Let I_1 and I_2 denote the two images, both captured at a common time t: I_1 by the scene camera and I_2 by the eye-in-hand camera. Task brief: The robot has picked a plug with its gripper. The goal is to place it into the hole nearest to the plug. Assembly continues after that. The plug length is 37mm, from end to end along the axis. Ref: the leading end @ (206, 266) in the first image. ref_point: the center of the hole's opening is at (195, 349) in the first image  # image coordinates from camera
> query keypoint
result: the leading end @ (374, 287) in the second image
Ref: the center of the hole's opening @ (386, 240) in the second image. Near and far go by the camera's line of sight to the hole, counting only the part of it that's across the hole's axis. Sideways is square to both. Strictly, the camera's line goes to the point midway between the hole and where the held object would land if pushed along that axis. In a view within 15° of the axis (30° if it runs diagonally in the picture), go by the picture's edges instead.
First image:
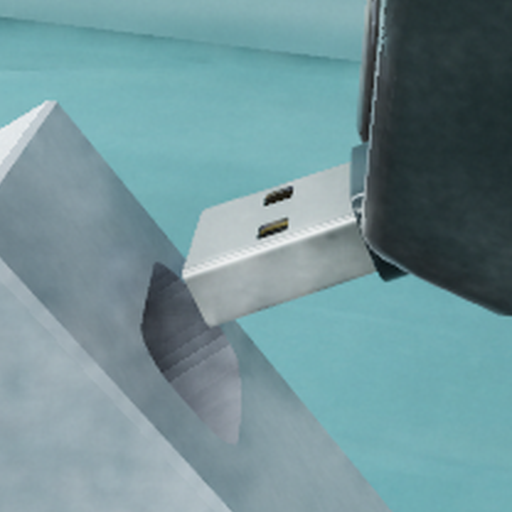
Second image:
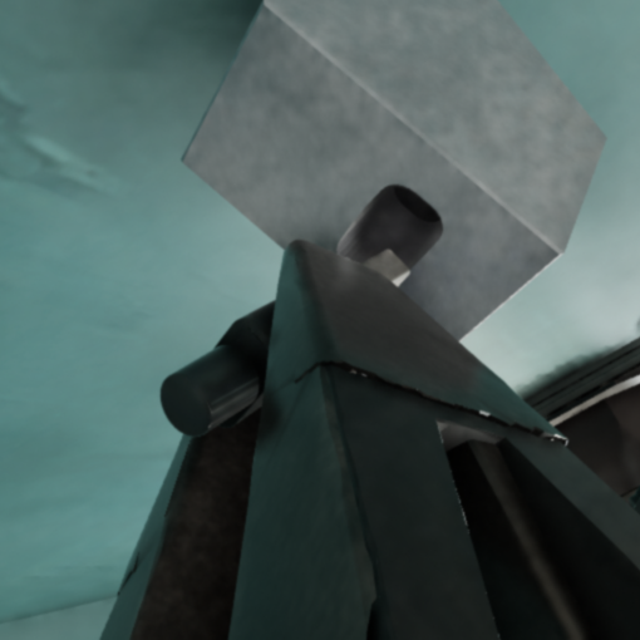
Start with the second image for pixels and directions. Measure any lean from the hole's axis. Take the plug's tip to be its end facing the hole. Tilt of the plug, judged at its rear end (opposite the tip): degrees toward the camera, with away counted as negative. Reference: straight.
7°

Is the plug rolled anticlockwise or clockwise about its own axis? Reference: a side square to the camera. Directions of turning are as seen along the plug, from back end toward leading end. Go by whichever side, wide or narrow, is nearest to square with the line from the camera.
anticlockwise

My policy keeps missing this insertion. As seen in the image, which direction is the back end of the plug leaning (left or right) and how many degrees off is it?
Left, 12 degrees

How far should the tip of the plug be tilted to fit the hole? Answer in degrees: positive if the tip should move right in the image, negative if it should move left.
-12°

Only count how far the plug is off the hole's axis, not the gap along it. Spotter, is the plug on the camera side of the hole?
No

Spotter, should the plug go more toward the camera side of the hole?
Yes

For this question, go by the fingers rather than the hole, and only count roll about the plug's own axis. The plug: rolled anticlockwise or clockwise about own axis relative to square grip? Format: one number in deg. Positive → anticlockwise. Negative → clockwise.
+1
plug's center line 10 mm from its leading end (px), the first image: (341, 221)
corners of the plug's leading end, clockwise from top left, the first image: (203, 207), (228, 258), (210, 331), (181, 274)
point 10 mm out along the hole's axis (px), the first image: (321, 270)
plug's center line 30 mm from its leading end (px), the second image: (231, 376)
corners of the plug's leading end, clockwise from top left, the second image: (388, 247), (411, 271), (362, 325), (340, 302)
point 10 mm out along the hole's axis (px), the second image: (356, 277)
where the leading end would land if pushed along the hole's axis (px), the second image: (382, 277)
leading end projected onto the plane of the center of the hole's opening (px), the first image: (171, 287)

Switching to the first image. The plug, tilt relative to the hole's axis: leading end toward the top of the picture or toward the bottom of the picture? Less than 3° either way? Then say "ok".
up

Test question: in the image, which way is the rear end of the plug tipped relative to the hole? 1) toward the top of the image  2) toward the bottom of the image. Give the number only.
2

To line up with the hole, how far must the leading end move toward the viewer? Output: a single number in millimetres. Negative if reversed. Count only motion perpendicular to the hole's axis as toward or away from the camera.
+4

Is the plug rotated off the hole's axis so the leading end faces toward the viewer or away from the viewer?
away

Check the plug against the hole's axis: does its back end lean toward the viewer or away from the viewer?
toward
